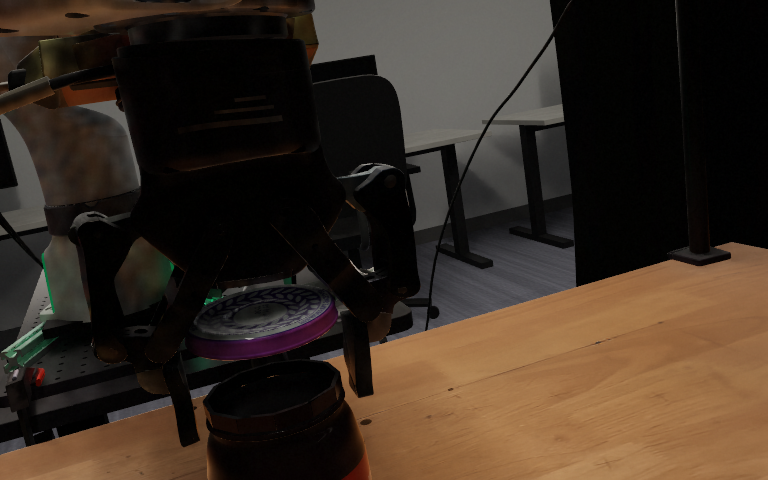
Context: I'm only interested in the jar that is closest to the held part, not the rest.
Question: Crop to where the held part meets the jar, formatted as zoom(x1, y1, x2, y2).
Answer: zoom(130, 180, 430, 480)
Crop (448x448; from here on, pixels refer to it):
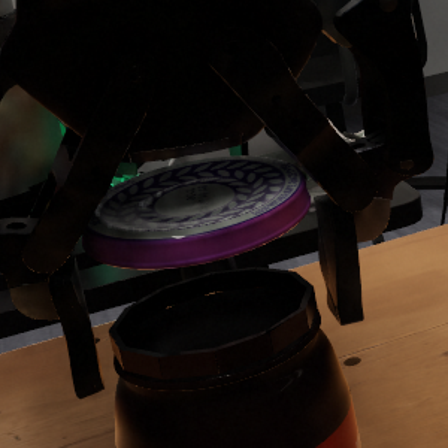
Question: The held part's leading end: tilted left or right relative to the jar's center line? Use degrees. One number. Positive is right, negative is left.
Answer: -1
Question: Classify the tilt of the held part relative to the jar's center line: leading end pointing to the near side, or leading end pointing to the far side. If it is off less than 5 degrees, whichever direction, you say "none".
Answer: none
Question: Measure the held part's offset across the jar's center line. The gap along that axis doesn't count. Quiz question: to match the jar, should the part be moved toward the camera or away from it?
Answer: Toward it
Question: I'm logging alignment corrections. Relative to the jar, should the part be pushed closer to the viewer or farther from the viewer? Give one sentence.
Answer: It should be pushed closer to the viewer.
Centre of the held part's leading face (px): [198, 219]
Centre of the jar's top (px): [212, 307]
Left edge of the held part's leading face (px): [82, 243]
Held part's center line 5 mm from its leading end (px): [195, 203]
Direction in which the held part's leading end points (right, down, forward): [0.13, 0.95, 0.27]
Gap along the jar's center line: 25.7 mm
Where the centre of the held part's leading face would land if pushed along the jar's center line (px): [214, 300]
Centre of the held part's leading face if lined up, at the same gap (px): [195, 225]
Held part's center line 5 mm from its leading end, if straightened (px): [194, 203]
